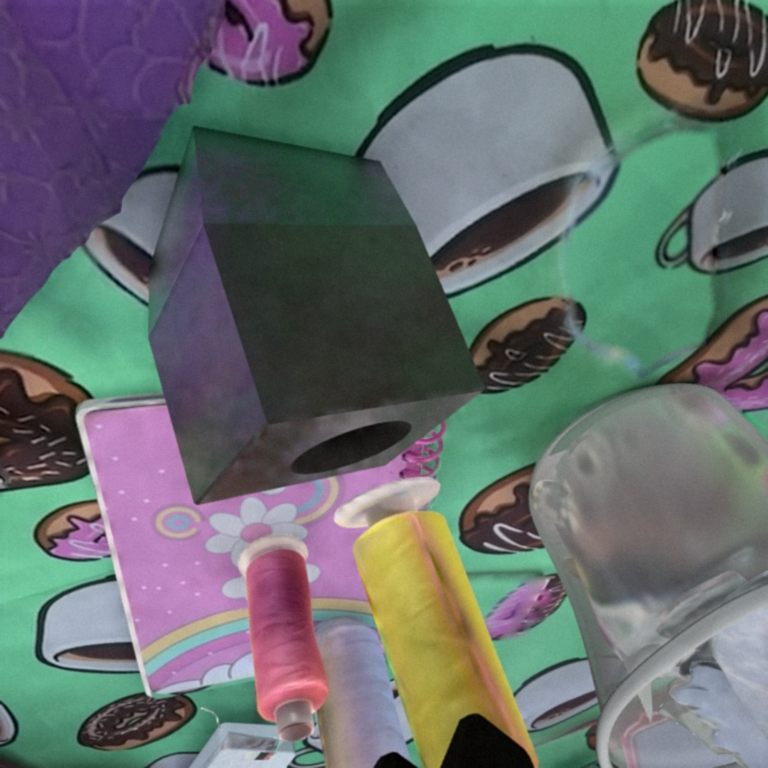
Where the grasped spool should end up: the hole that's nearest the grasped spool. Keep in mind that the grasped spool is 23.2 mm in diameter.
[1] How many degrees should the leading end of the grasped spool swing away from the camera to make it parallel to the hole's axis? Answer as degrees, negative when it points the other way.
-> -7
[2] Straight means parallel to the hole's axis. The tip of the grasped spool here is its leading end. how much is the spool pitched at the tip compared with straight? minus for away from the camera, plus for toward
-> -7°
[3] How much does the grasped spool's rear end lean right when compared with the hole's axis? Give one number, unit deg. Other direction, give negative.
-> 0
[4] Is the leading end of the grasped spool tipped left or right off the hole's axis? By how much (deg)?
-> 0°
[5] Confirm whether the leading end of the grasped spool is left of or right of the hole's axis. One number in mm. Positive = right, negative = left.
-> 3.2
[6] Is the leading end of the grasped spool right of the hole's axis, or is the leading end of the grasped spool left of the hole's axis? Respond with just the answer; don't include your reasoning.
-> right
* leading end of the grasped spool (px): (386, 500)
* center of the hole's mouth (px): (351, 448)
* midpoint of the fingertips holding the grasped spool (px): (452, 750)
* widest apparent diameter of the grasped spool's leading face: 111 px
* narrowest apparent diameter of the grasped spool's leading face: 33 px
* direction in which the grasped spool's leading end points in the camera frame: [-0.32, -0.84, 0.43]
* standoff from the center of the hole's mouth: 12.7 mm
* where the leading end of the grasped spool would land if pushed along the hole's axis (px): (366, 443)
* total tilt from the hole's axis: 7°
